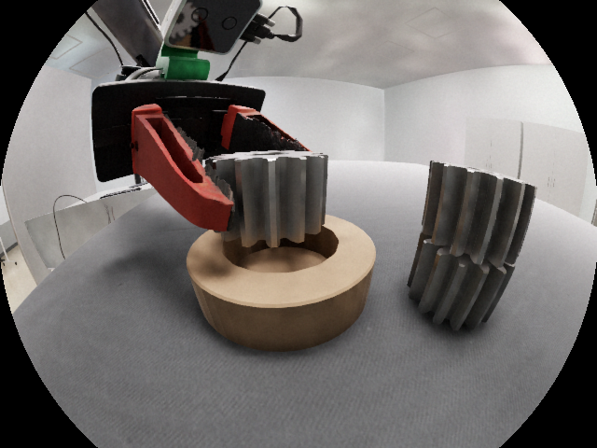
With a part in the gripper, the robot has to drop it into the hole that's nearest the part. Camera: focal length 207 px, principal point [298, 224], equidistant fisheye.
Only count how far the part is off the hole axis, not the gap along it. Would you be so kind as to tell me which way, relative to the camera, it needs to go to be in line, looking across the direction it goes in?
Toward the camera
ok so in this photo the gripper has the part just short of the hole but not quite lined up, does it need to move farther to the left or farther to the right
farther to the right
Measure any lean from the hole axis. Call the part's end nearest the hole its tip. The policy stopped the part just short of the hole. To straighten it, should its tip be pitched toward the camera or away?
Its tip should be pitched toward the camera.
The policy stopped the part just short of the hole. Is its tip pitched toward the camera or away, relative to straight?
Its tip is pitched away from the camera.
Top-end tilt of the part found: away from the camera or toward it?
The top end is tilted 2° toward the camera.
